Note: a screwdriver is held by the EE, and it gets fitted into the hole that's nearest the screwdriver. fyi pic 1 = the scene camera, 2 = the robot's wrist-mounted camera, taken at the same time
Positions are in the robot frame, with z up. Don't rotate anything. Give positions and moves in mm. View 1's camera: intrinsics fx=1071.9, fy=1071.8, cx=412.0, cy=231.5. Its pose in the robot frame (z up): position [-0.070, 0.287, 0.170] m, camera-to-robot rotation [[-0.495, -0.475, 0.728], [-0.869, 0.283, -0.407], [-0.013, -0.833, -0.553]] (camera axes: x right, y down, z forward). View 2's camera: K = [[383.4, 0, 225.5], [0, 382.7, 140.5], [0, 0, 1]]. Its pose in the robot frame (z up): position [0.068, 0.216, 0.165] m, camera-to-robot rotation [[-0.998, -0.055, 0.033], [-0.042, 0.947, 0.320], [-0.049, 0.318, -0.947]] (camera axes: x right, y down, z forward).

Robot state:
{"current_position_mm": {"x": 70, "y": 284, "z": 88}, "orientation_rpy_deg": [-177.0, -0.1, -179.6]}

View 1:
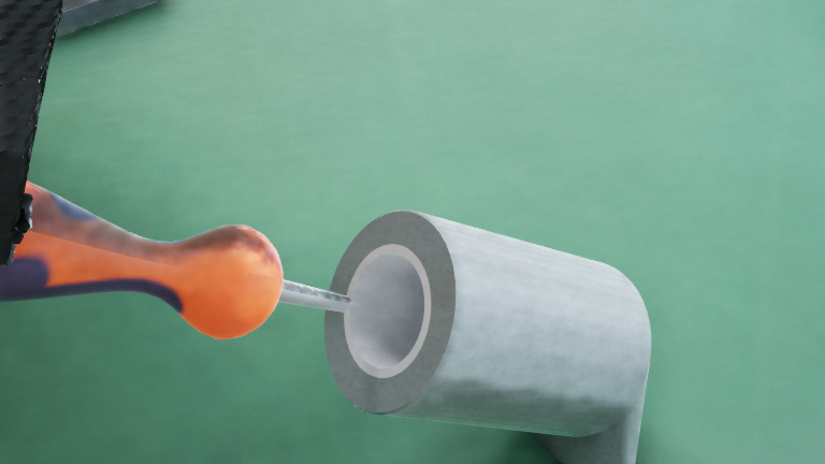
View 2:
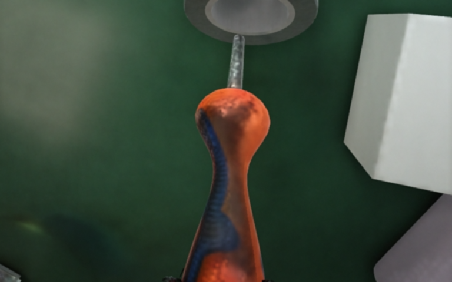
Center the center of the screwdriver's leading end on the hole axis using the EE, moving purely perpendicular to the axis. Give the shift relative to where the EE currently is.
{"x": -3, "y": -1, "z": 1}
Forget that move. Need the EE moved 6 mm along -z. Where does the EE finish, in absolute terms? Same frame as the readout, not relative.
{"x": 70, "y": 284, "z": 82}
